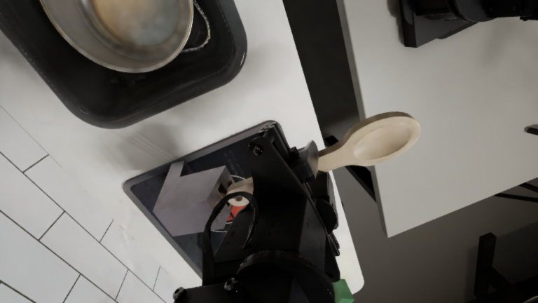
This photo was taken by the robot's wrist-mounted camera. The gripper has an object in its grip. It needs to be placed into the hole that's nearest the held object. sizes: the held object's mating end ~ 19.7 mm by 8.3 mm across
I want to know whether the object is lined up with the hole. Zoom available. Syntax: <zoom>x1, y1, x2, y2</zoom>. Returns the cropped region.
<zoom>180, 140, 280, 240</zoom>
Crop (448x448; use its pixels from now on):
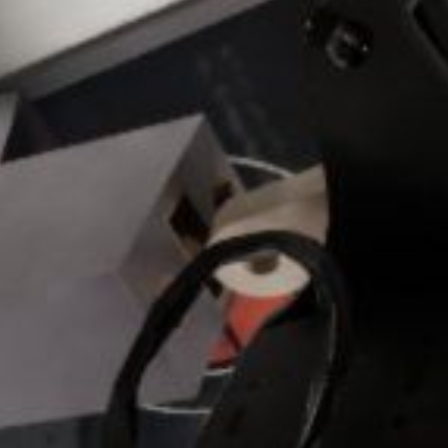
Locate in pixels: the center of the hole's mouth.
(200, 246)
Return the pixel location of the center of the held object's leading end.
(217, 262)
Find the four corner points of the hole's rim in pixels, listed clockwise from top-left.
(184, 191), (230, 270), (216, 302), (168, 221)
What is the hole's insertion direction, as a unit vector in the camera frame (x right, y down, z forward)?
[-0.92, 0.23, 0.32]
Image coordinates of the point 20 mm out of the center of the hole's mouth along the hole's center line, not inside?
(293, 227)
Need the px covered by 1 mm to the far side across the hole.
2.8
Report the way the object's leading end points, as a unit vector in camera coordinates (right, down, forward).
[-0.88, 0.38, 0.28]
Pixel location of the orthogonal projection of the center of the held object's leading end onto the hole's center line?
(214, 244)
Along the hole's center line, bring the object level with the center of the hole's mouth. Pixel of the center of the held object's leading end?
(204, 264)
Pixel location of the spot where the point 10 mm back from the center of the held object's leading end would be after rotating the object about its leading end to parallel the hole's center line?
(263, 252)
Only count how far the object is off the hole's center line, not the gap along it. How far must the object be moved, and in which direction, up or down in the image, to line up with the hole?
3.4 mm up
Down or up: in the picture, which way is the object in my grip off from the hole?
down
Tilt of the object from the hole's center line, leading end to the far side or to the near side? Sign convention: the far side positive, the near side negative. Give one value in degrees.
-1
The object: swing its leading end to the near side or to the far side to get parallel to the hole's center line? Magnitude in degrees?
Far side, 1°
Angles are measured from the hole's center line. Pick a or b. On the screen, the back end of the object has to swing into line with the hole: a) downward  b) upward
a
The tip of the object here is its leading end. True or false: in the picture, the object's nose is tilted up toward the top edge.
False
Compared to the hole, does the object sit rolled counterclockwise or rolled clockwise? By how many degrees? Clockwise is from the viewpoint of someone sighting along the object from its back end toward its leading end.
Counterclockwise, 4°
